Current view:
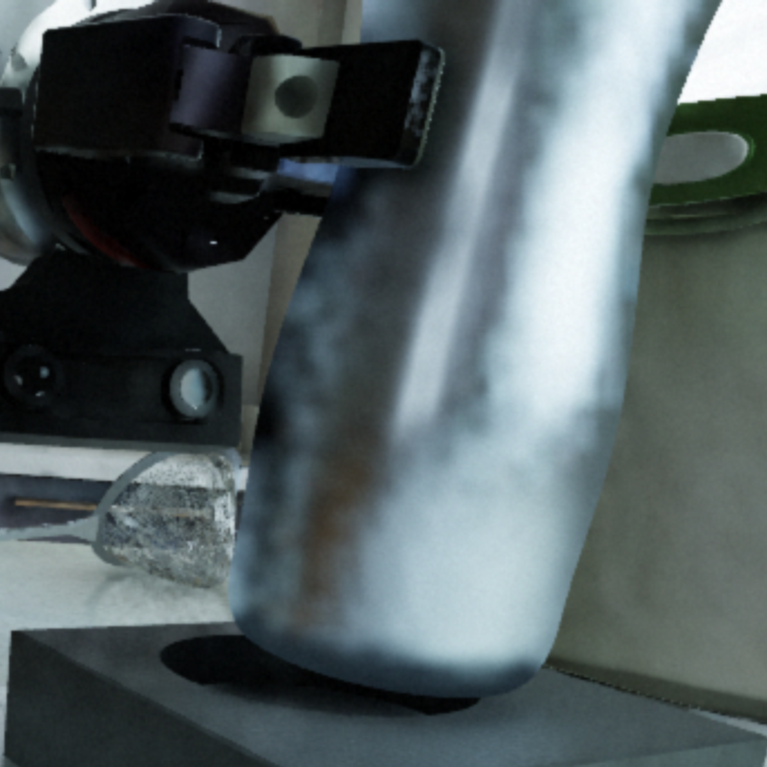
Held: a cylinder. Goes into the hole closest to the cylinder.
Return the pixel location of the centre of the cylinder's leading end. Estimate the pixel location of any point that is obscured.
(376, 648)
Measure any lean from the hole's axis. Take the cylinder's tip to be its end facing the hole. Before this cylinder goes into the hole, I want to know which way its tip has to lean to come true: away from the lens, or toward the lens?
Toward the lens
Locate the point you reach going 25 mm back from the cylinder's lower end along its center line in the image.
(398, 555)
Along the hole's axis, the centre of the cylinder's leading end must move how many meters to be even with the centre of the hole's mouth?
0.007 m
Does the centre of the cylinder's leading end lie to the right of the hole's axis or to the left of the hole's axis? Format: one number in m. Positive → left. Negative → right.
-0.014
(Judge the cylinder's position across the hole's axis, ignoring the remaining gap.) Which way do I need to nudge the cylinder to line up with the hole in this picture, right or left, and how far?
Left, 14 mm
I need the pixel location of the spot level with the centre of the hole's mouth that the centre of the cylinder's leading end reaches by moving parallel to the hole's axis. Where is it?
(371, 675)
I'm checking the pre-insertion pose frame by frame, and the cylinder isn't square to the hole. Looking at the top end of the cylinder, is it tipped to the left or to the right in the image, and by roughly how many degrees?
To the right, about 4°
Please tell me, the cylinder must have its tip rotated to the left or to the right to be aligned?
To the right.
